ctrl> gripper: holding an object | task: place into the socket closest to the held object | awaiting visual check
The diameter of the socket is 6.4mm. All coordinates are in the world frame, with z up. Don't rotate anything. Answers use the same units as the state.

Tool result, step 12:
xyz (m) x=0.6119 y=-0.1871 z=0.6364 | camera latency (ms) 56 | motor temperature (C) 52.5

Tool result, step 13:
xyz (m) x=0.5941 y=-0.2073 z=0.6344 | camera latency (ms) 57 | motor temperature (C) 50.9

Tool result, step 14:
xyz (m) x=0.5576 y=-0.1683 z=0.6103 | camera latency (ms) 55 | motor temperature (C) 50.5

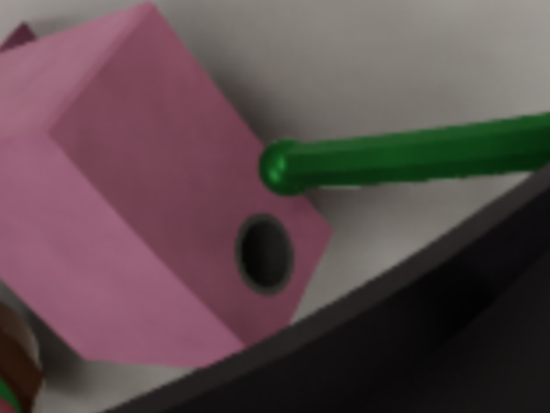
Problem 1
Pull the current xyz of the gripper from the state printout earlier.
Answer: x=0.5576 y=-0.1683 z=0.6103
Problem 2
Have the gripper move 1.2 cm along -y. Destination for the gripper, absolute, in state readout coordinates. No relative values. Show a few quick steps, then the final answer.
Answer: Now at x=0.5576 y=-0.1683 z=0.6103
Move by x=0.0000 y=-0.0120 z=0.0000
x: 0.5576 + 0.0000 = 0.5576
y: -0.1683 - 0.0120 = -0.1803
z: 0.6103 + 0.0000 = 0.6103
=> x=0.5576 y=-0.1803 z=0.6103
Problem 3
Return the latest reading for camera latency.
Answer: 55 ms
